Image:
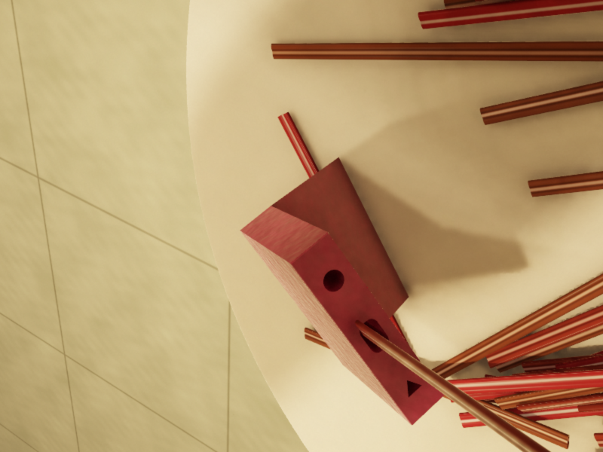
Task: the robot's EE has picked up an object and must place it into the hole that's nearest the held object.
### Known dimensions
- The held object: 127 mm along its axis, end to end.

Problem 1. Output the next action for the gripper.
Swing the object's rear end 5° right and 4° down in the image, pivoting on its leading end. Shift the object 0.44 cm right and 0.30 cm down in the image. Then slide it straight in.
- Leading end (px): (362, 328)
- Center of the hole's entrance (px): (374, 335)
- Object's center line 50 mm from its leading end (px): (432, 378)
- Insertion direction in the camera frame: [-0.37, -0.11, 0.92]
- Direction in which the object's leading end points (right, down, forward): [-0.29, -0.04, 0.96]
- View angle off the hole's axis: 30°
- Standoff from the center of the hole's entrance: 0.10 cm
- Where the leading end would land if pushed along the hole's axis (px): (360, 327)
